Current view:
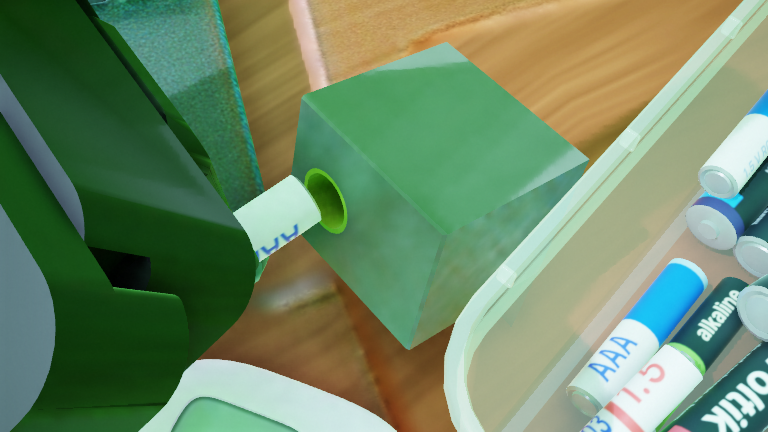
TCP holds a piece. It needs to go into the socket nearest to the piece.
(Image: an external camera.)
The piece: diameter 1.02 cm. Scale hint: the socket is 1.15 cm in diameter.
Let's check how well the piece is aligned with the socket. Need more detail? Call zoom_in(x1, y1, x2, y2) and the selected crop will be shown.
zoom_in(210, 110, 390, 290)
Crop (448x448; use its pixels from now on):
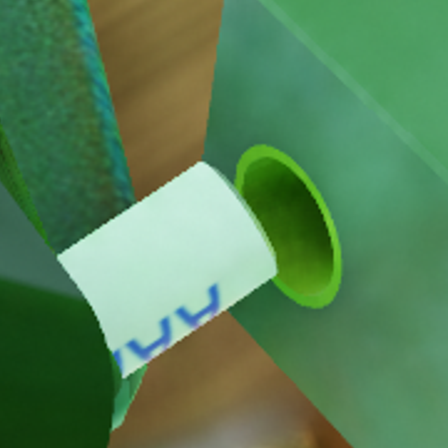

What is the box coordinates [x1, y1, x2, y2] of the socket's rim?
[242, 156, 333, 296]

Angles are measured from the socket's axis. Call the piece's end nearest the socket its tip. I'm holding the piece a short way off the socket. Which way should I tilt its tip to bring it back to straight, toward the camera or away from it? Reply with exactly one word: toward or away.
away

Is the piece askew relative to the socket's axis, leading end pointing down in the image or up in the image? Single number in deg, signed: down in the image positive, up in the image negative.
-9

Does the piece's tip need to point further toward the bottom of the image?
Yes

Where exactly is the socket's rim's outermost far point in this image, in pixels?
[254, 241]

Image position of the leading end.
[243, 215]

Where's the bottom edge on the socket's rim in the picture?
[318, 295]

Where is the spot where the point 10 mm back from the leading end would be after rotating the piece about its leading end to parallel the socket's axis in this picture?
[133, 264]

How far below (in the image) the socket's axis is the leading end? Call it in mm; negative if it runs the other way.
-2.2

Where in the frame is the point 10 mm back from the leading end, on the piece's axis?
[133, 288]

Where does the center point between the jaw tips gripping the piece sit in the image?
[10, 370]

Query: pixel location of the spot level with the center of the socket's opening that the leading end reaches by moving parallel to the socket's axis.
[280, 198]

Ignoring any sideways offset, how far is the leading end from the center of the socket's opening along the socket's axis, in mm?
3.6 mm

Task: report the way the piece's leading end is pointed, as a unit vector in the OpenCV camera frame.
[0.80, -0.55, 0.22]

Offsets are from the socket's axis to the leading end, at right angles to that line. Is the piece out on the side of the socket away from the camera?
No

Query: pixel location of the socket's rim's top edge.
[255, 158]

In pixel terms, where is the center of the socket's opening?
[287, 227]
